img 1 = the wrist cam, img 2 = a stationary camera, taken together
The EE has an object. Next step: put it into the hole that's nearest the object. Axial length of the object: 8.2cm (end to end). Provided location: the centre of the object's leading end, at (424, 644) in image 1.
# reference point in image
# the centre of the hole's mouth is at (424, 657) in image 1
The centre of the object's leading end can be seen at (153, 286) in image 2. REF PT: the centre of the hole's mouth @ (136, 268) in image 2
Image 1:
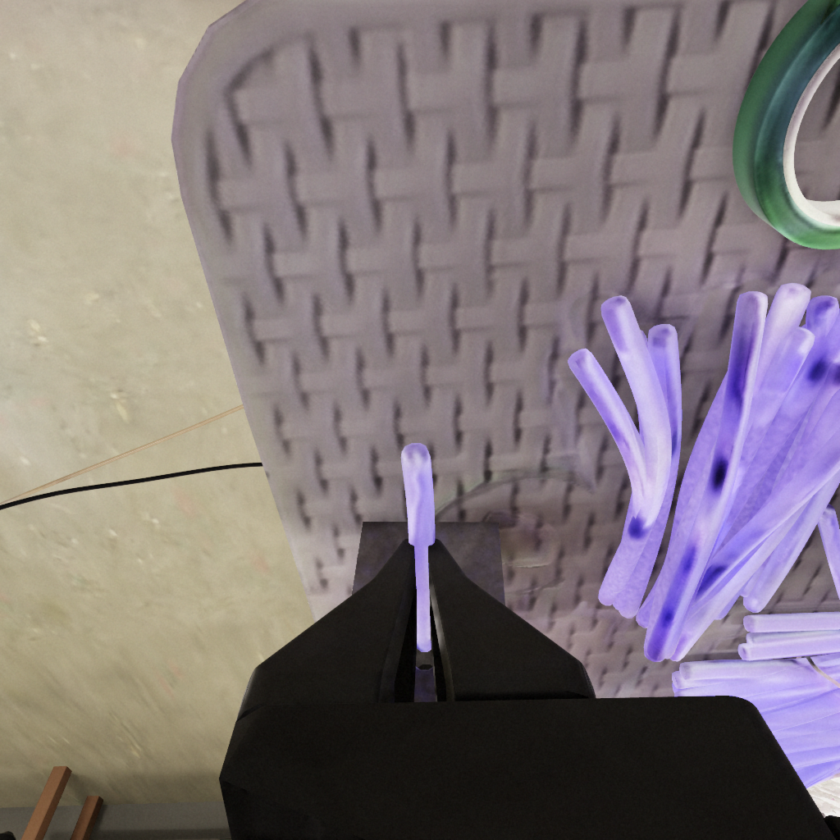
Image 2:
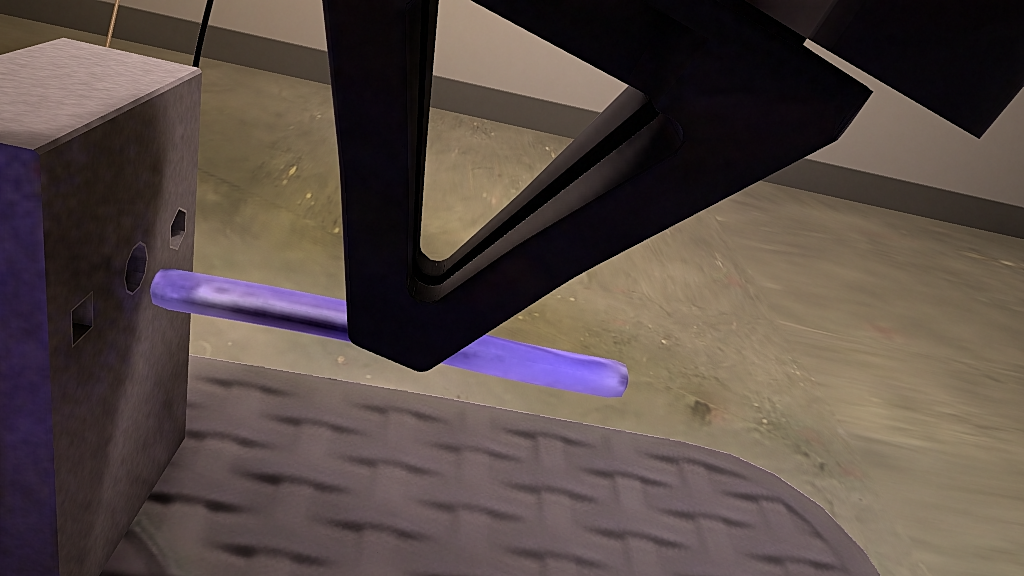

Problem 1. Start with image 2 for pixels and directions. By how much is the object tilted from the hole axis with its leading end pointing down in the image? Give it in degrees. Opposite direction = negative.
0
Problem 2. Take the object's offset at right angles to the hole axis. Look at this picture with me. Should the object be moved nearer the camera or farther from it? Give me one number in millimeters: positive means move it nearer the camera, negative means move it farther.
+1.3 mm
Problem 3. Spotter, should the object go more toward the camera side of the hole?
Yes
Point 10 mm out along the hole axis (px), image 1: (423, 640)
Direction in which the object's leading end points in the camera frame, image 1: [0.03, 0.78, 0.62]
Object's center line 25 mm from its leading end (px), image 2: (303, 316)
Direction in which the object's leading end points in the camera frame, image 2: [-0.97, -0.21, -0.09]
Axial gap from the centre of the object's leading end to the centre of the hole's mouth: 2.9 mm
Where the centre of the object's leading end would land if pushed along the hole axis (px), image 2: (136, 282)
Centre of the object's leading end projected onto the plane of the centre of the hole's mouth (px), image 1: (425, 649)
